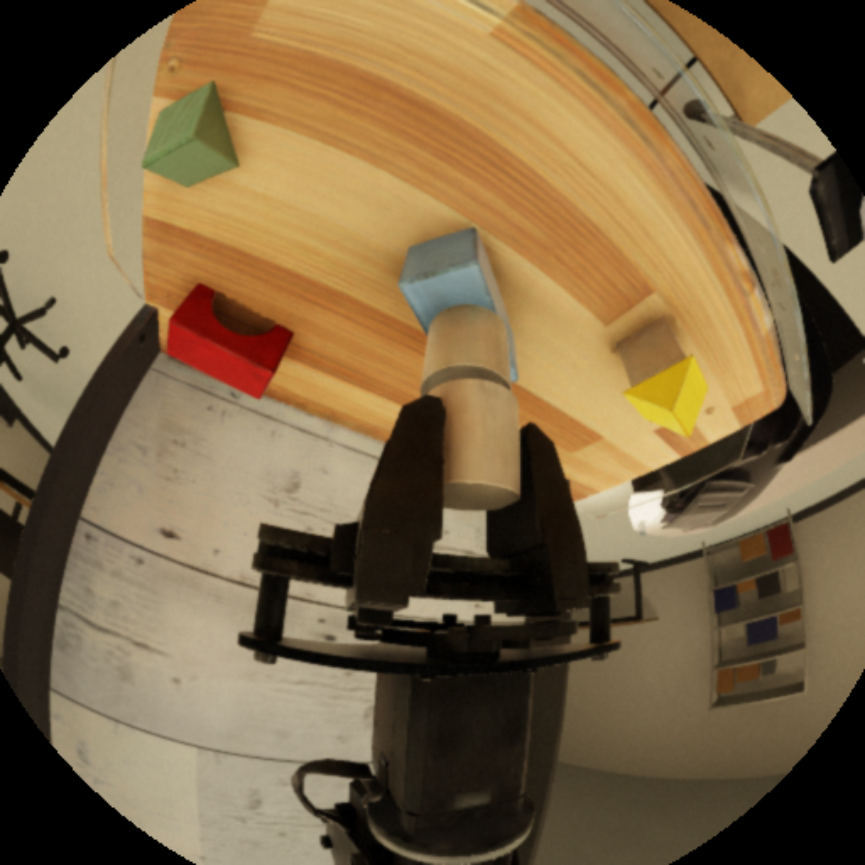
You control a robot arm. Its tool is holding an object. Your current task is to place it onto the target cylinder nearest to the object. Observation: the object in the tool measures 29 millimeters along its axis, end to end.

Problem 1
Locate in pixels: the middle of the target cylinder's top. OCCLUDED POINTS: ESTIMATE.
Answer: [465, 396]

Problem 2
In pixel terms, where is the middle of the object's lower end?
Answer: [471, 404]

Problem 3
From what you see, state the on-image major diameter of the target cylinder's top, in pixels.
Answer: 91

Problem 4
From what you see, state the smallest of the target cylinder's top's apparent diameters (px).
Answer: 57

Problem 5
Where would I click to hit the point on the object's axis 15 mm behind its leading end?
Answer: [469, 450]

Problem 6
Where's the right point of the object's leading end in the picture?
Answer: [517, 406]

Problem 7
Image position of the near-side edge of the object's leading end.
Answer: [472, 377]

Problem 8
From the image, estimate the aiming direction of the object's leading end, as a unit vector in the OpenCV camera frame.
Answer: [0.08, -0.89, 0.44]

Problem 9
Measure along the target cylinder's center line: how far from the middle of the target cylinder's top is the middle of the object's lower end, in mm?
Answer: 3 mm

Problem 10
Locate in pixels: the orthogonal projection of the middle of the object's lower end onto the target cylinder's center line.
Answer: [465, 405]

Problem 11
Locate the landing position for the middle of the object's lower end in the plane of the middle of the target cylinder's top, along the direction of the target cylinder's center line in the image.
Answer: [471, 396]

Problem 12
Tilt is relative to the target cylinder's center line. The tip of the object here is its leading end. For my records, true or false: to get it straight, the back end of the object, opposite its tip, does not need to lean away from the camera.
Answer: True

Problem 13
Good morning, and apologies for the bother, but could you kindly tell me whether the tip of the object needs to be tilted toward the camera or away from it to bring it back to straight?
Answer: Away

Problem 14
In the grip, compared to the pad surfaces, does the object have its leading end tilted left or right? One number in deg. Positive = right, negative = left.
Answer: 0
